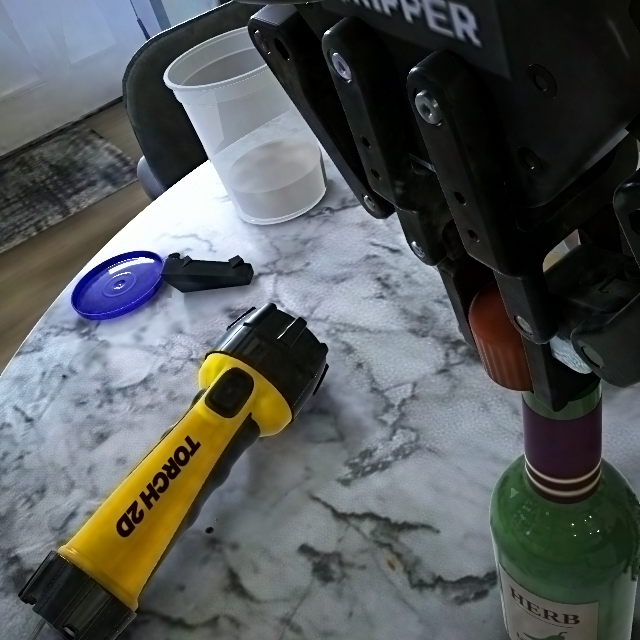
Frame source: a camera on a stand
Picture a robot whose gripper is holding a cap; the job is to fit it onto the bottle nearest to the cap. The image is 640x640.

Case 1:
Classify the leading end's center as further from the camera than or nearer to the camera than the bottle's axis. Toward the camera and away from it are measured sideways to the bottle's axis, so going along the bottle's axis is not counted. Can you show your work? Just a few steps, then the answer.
Leading end at (525,354), bottle at (560,372)
Gap along the axis ≈ 3.2 mm
Pushed straight on, it lands at (526,362)
Its miss has a component of 10.7 px further from the camera
Scale that way ≈ 2.7 px/mm
Offset = 10.7 / 2.7 = 4.0 mm
Answer: Further
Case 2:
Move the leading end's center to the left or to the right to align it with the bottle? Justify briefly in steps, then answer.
Leading end at (525,354), bottle at (560,372)
Gap along the axis ≈ 3.2 mm
Pushed straight on, it lands at (526,362)
Its miss has a component of 33.6 px to the left
Scale that way ≈ 3.82 px/mm
Offset = 33.6 / 3.82 = 8.8 mm
Answer: Right
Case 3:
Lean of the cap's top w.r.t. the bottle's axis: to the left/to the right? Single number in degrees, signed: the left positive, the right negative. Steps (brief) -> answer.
Leading end at (525,354)
10 mm back along its center line: (521,333)
If it were straight, that would be at (524,329)
The difference has a component of 3.3 px to the left
At about 3.92 px/mm, that's 3.3 / 3.92 = 0.8 mm
Its top leans asin(0.8 / 10) = 5° that way, so its leading end points to the right
Answer: 5
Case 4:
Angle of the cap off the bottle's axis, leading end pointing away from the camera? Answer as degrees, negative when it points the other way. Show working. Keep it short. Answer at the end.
If it were straight, the cap would be seen about 43° from end-on
It's seen about 34° from end-on
Its top leans 43 - 34 = 9° nearer to the camera, so its leading end points further from the camera
Answer: 9
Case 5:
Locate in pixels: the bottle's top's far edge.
(558,345)
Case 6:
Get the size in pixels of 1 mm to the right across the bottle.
3.9
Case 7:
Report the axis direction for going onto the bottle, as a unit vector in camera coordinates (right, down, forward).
[0.25, 0.72, 0.65]
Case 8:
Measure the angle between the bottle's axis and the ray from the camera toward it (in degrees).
42
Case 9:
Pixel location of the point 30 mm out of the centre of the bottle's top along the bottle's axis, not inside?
(559,290)
